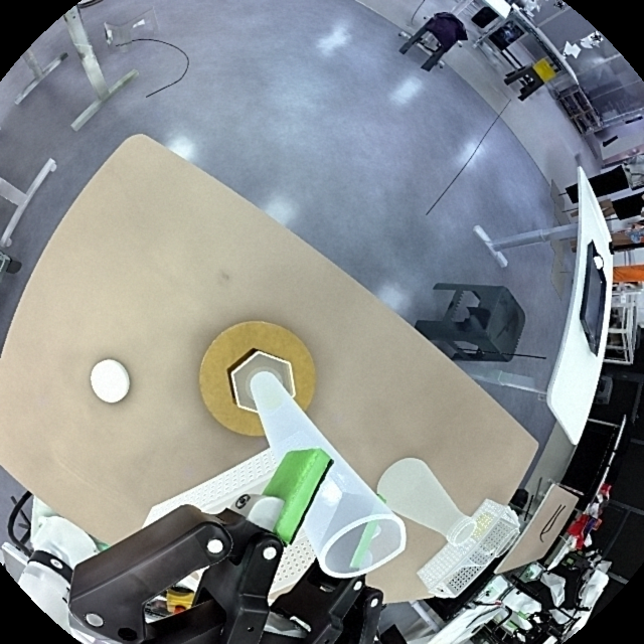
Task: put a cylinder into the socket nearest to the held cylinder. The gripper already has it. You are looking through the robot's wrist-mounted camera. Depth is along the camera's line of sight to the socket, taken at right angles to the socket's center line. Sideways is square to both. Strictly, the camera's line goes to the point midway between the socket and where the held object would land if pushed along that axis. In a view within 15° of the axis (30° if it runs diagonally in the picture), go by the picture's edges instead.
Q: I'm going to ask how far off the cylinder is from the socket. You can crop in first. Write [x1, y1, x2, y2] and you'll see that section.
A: [150, 300, 400, 550]
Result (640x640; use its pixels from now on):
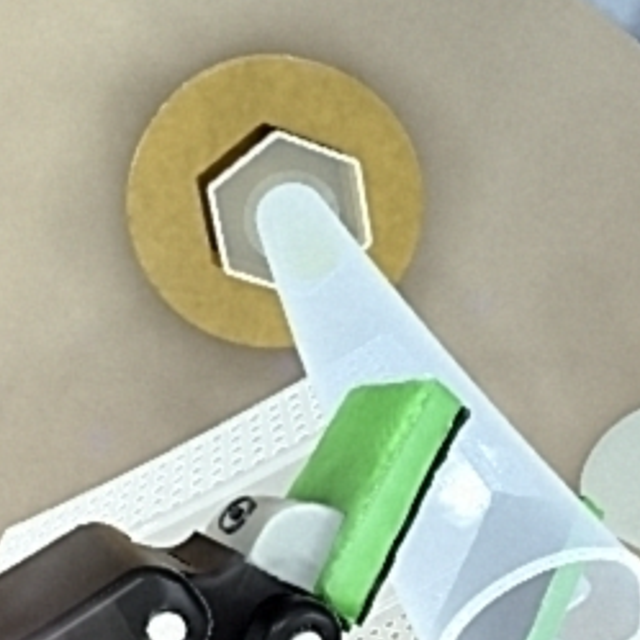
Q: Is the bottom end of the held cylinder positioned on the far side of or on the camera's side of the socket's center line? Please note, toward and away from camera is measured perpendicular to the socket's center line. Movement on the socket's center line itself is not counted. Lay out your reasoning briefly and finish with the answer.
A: Leading end at (290, 215), socket at (278, 209)
Gap along the axis ≈ 4.7 mm
Pushed straight in, it lands at (289, 212)
Its miss has a component of 8.2 px away from the camera
Scale that way ≈ 2.16 px/mm
Offset = 8.2 / 2.16 = 3.8 mm
Answer: far side
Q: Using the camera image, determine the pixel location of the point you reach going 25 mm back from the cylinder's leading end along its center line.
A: (298, 230)
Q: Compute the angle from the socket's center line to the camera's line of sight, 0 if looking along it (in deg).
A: 15
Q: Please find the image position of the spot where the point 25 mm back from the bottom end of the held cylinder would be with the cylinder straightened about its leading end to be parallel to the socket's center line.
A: (298, 230)
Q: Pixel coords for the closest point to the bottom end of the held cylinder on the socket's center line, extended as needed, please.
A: (279, 211)
